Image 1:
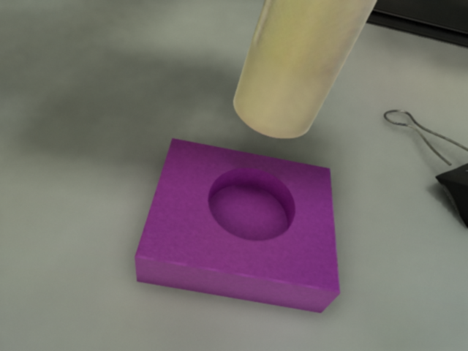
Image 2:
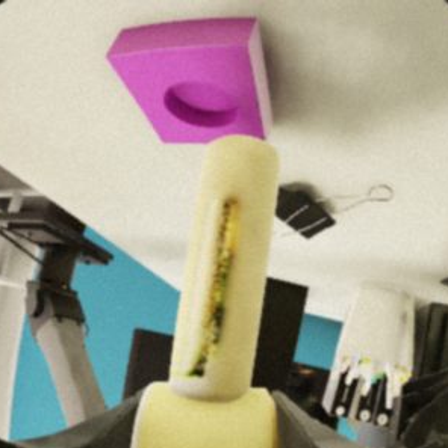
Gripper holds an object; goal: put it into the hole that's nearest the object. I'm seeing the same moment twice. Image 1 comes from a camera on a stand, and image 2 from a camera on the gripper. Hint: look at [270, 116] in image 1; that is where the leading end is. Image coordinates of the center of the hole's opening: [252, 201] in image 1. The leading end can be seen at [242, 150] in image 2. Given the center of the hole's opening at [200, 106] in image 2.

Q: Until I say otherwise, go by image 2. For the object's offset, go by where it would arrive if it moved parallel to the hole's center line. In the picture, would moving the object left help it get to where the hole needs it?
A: Yes

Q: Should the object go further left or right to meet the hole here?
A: left

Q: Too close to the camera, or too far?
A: Too close.

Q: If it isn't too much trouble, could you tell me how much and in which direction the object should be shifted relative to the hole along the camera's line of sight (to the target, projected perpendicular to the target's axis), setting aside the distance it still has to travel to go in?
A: 8.0 mm away from the camera

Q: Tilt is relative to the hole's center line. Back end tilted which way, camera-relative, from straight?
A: Away from the camera.

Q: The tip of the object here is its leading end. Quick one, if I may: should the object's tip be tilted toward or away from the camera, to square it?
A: Away

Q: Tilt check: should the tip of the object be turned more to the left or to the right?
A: right

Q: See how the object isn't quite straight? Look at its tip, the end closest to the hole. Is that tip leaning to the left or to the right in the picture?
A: Left
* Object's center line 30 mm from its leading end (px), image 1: [299, 44]
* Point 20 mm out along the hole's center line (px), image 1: [263, 168]
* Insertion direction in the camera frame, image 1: [-0.16, 0.63, 0.76]
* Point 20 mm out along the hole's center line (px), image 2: [189, 139]
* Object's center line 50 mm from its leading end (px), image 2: [230, 265]
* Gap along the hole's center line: 24.1 mm
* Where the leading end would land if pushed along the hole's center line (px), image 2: [253, 108]
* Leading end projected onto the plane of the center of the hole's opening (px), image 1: [257, 158]

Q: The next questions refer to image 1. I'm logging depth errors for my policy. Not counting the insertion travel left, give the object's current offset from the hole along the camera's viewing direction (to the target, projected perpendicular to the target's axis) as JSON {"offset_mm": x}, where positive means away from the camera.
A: {"offset_mm": 23.6}

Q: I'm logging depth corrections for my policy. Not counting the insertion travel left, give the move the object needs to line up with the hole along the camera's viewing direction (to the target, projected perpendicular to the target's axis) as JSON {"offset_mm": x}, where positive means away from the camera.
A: {"offset_mm": -23.6}
